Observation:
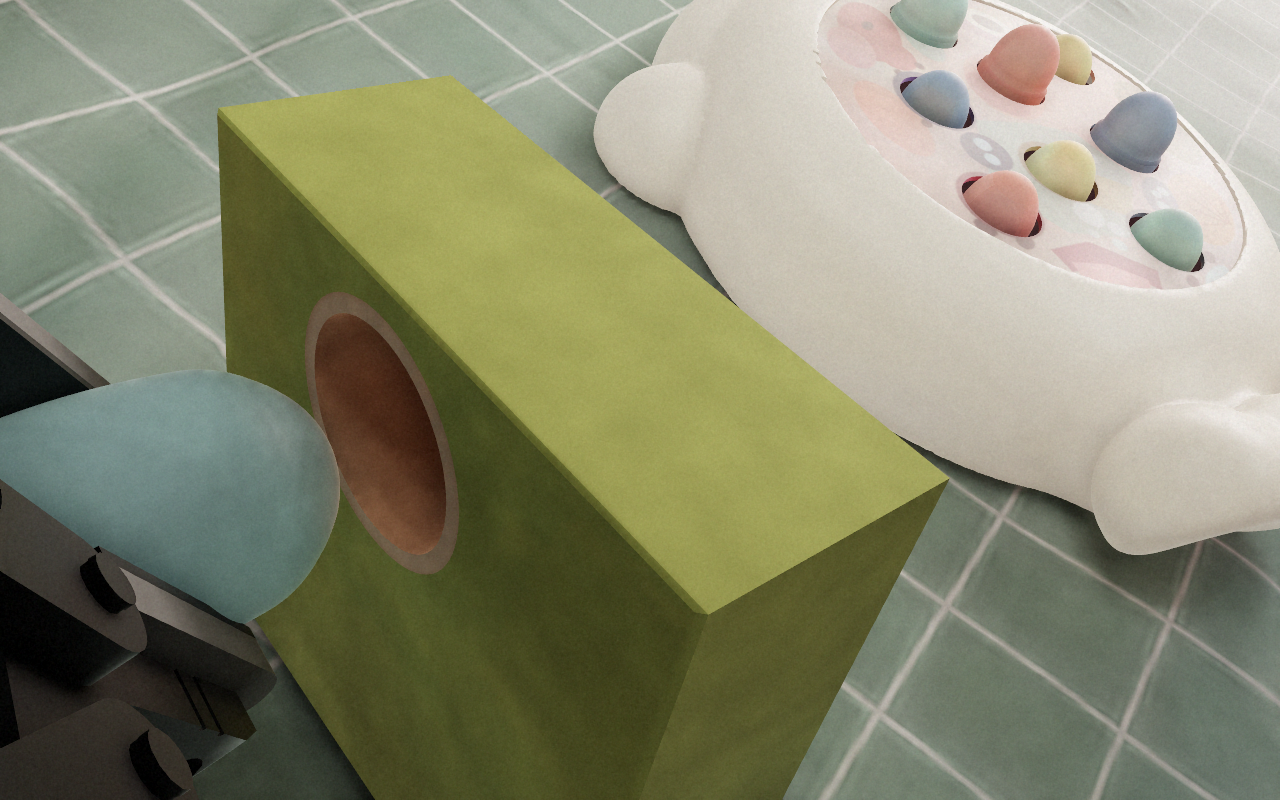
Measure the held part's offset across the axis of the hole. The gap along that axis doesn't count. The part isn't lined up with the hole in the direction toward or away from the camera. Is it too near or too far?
Too far
